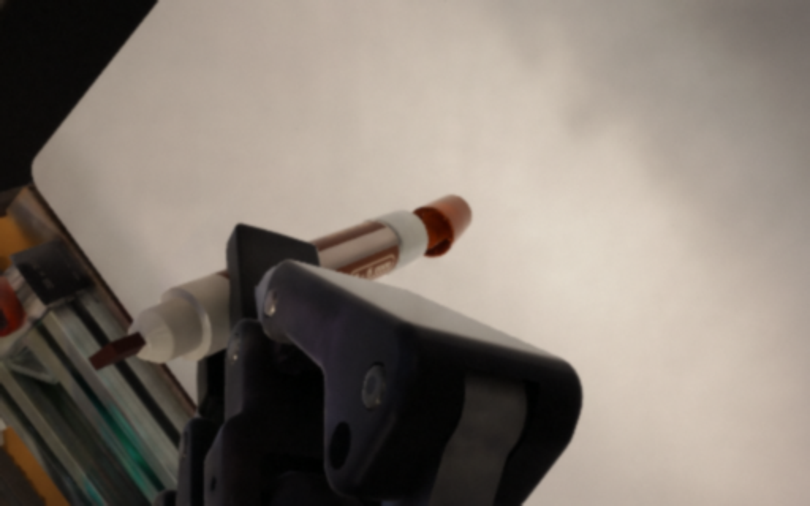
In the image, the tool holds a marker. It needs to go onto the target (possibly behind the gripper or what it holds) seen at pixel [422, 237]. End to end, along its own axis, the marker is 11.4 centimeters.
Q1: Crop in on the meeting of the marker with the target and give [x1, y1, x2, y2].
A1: [300, 140, 460, 300]
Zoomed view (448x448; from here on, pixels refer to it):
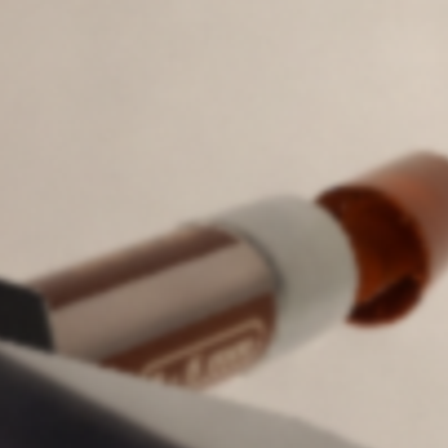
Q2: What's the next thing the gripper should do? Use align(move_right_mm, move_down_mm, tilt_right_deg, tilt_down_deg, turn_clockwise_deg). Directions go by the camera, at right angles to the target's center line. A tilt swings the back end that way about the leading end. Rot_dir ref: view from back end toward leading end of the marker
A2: align(2.1, 3.0, 7, 4, 0)
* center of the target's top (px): (342, 270)
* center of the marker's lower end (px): (290, 269)
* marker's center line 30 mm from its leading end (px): (137, 330)
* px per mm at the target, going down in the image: 8.0
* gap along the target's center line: 10 mm
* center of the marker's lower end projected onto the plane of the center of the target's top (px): (326, 244)
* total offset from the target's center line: 4 mm
